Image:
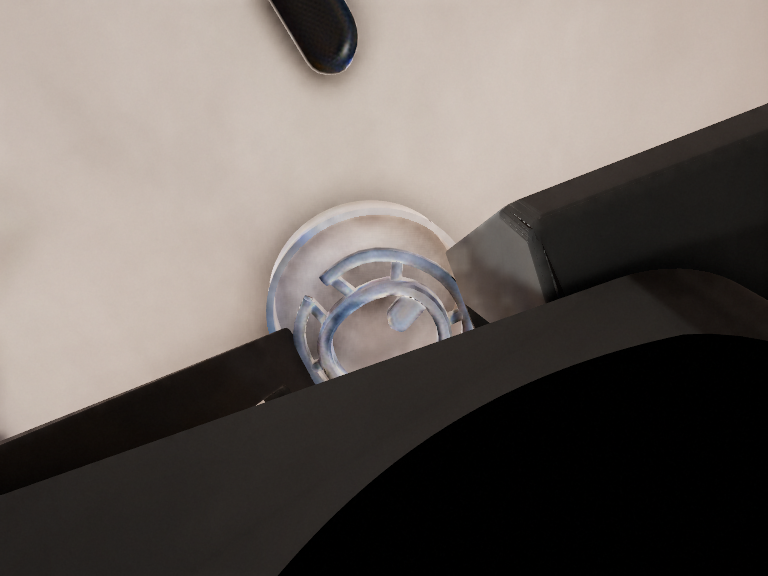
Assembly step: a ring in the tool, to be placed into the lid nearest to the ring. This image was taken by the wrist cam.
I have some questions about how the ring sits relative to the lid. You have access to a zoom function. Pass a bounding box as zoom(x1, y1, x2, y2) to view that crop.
zoom(210, 110, 560, 460)
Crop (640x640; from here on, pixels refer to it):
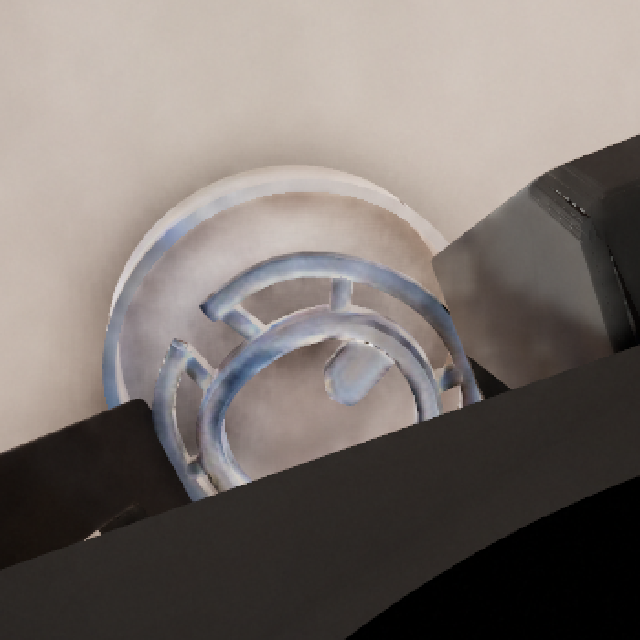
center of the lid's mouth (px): (299, 368)
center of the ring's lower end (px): (313, 412)
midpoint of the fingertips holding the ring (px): (306, 381)
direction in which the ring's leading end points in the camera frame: [-0.01, -0.39, 0.92]
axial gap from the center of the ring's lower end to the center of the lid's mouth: 7.2 mm
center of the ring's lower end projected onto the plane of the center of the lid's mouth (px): (302, 385)
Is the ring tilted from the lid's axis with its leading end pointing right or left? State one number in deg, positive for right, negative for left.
+10
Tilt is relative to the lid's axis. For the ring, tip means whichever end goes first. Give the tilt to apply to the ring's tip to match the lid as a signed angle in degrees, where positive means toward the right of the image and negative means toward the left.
-10°
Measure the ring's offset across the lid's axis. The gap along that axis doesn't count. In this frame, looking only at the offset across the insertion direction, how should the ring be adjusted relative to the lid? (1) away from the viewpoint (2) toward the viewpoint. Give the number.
2
